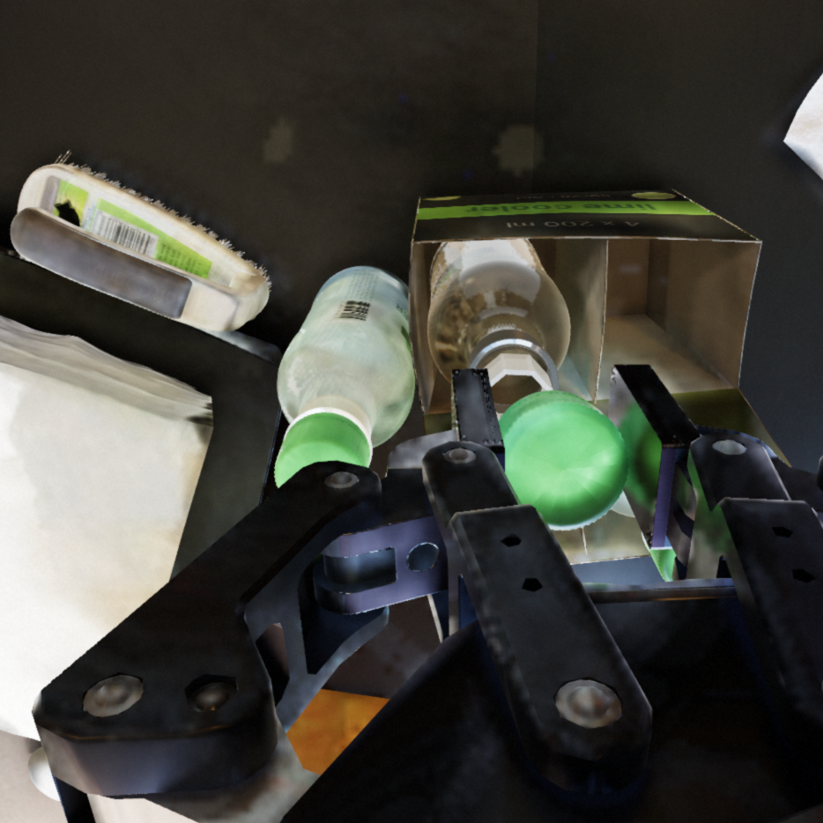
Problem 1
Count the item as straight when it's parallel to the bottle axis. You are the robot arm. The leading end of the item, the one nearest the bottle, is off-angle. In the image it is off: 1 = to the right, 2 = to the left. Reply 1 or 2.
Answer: 2
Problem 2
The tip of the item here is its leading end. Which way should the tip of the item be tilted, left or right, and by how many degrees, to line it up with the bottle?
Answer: Right, 5 degrees
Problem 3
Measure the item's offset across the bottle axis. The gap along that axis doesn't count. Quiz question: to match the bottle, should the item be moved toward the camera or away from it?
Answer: Away from it
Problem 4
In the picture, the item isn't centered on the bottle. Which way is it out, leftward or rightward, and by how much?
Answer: Rightward, 5 mm
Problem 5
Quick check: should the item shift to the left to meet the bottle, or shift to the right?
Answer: It should shift to the left.
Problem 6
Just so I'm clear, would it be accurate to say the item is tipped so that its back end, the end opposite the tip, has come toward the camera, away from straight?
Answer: Yes
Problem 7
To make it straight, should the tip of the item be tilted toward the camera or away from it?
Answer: The tip should be tilted 12° toward the camera.
